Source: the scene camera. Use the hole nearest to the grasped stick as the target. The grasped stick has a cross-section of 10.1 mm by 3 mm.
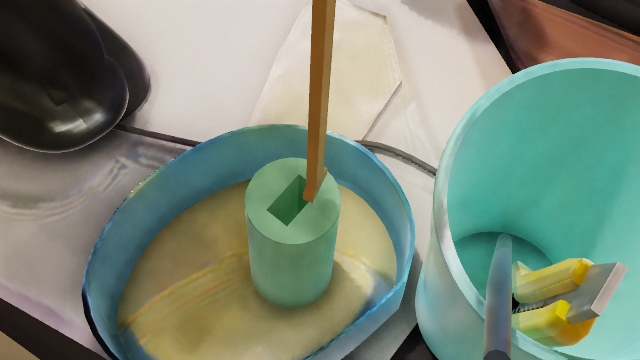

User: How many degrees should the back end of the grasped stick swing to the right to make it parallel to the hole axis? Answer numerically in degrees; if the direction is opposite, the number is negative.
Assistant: 0
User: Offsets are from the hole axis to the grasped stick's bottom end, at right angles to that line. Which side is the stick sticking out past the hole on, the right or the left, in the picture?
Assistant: right
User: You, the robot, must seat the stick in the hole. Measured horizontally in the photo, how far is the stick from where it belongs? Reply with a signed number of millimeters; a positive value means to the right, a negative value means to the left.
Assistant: +6.0 mm
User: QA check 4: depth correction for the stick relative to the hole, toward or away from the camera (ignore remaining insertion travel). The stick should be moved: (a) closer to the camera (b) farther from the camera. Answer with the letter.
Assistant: b
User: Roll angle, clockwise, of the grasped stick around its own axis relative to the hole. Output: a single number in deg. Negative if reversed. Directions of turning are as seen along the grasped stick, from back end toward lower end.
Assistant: -15
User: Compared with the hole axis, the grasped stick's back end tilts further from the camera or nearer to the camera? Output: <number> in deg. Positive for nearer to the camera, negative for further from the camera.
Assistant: 0
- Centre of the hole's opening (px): (292, 199)
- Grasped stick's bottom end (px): (315, 186)
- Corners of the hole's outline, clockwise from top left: (298, 174), (320, 189), (287, 226), (265, 210)
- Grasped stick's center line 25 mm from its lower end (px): (317, 142)
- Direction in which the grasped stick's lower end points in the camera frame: [-0.03, 0.44, 0.90]
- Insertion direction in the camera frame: [-0.04, 0.43, 0.90]
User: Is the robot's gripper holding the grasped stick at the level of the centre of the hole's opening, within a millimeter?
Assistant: No
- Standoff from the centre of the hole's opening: 11.4 mm
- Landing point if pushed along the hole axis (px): (313, 203)
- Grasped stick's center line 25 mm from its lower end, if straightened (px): (318, 143)
